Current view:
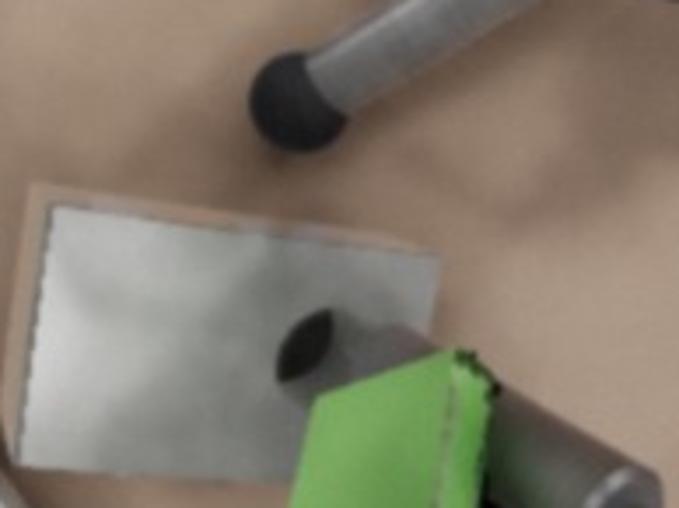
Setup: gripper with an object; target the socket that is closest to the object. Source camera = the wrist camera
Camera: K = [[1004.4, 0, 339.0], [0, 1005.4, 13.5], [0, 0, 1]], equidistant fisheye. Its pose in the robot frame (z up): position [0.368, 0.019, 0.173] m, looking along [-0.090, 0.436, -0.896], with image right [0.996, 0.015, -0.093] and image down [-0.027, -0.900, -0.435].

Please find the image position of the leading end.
[358, 340]
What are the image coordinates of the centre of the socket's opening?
[332, 364]
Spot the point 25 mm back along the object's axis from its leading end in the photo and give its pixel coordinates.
[445, 403]
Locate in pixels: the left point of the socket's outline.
[275, 371]
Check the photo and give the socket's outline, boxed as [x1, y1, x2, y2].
[275, 307, 386, 420]
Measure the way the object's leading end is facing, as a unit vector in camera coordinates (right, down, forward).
[-0.42, -0.04, 0.91]
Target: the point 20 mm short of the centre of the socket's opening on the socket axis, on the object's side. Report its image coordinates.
[390, 403]
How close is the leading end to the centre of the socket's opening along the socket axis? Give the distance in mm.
4.9 mm
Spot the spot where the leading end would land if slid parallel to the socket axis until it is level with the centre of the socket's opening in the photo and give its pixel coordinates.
[345, 332]
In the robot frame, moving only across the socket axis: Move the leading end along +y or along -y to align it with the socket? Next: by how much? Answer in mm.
4.8 mm -y
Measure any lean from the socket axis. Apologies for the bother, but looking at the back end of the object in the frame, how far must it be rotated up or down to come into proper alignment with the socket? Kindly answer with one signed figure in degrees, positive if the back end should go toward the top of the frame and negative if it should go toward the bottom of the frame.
+5°
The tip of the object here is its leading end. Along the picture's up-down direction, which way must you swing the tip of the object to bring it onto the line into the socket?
Downward
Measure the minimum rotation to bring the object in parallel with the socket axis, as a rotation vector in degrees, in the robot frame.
[-4, -2, 1]
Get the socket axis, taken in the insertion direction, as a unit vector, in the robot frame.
[-0.47, 0.35, -0.81]
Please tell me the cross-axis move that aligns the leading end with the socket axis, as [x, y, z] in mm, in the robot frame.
[-2.0, -4.8, -0.9]
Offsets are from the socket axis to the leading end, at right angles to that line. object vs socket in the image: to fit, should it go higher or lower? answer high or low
low
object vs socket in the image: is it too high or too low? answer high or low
high
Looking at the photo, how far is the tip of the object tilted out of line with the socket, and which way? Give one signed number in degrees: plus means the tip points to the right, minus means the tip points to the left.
-2°
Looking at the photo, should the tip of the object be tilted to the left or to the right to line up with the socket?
To the right.
